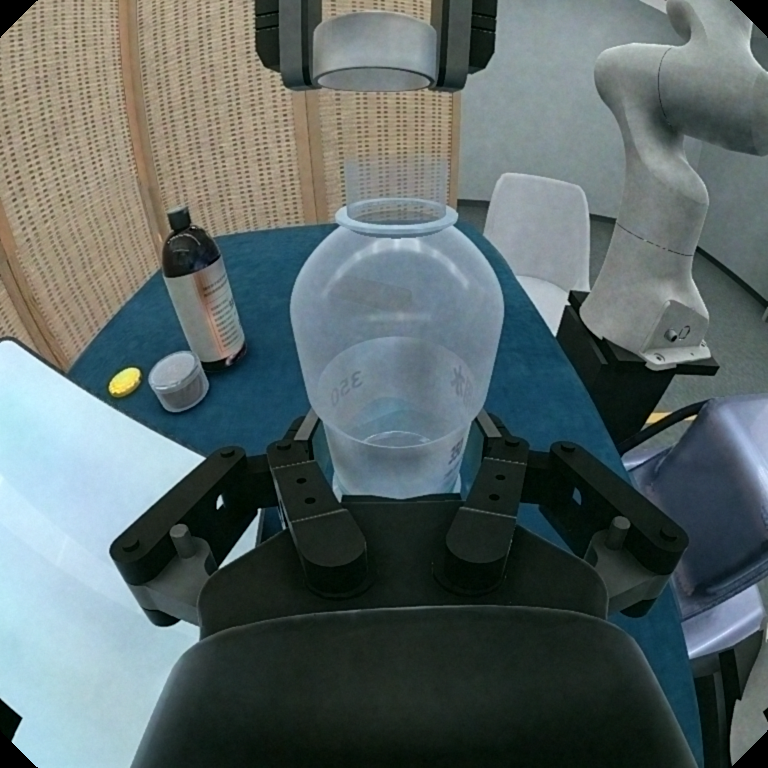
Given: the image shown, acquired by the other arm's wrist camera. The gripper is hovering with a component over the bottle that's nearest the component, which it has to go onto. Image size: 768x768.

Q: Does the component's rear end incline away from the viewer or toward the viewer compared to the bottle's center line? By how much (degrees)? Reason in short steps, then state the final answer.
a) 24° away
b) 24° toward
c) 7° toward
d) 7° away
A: Leading end at (373, 81)
10 mm back along its center line: (374, 47)
If it were straight, that would be at (372, 45)
The difference has a component of 0.9 px away from the viewer
At about 0.7 px/mm, that's 0.9 / 0.7 = 1.3 mm
Its rear end leans asin(1.3 / 10) = 7° that way, so its leading end points toward the viewer
=> d
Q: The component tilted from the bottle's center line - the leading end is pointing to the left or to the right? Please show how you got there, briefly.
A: Leading end at (373, 81)
10 mm back along its center line: (374, 47)
If it were straight, that would be at (372, 45)
The difference has a component of 2.0 px to the right
At about 4.13 px/mm, that's 2.0 / 4.13 = 0.5 mm
Its rear end leans asin(0.5 / 10) = 3° that way, so its leading end points to the left
=> left
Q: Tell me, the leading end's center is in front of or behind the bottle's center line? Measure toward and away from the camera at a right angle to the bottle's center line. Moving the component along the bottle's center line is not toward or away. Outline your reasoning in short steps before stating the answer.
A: Leading end at (373, 81), bottle at (396, 210)
Gap along the axis ≈ 34.3 mm
Pushed straight on, it lands at (377, 204)
Its miss has a component of 7.0 px away from the viewer
Scale that way ≈ 0.92 px/mm
Offset = 7.0 / 0.92 = 7.6 mm
=> behind
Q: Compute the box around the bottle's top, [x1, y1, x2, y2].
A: [335, 197, 457, 229]
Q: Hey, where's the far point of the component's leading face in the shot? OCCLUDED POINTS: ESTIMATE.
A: (375, 92)
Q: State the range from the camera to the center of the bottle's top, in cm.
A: 9.4 cm
